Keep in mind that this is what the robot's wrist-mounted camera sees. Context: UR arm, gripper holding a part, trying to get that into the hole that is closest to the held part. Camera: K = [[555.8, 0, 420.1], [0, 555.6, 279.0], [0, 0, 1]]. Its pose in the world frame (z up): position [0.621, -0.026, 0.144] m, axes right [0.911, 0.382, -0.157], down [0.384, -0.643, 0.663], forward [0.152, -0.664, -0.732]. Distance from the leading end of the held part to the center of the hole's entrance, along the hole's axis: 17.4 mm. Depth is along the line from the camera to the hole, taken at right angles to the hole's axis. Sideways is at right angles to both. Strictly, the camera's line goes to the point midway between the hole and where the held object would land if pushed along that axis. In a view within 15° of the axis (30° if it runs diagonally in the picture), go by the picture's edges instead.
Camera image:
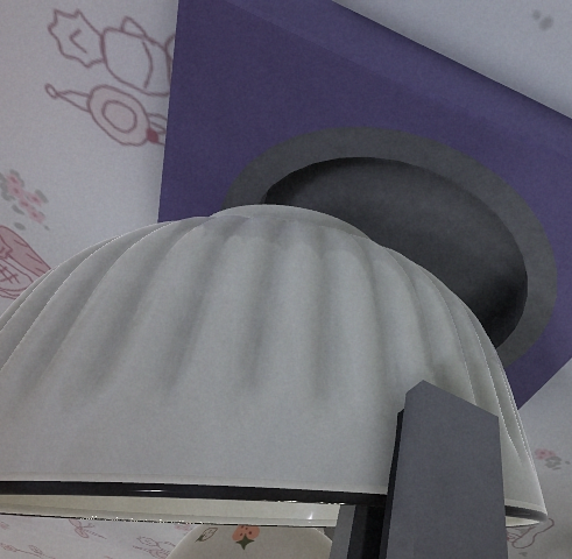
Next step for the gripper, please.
Tilt the part's rear end 15° left and 18° to the near side, pivoting on its leading end. Shift the part 26.8 mm right and 14.7 mm to the far side. Then slide it straight in.
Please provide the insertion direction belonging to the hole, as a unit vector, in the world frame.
[0.00, 0.00, -1.00]
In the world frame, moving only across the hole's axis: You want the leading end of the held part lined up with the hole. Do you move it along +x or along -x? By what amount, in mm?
27.1 mm +x
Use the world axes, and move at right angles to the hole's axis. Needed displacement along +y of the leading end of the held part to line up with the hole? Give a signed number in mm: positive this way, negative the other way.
-14.1
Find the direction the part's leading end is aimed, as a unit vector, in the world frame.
[-0.26, 0.30, -0.92]
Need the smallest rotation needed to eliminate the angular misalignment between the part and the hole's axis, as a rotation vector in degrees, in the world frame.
[-18, -15, 0]
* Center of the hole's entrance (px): [382, 284]
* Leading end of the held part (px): [290, 254]
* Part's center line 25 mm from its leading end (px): [277, 346]
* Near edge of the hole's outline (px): [437, 173]
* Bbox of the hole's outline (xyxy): [244, 156, 527, 374]
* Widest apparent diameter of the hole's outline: 289 px
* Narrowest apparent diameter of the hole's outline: 209 px
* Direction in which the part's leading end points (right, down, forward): [0.02, -0.90, 0.43]
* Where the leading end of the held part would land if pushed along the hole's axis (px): [310, 214]
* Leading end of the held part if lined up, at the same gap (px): [369, 325]
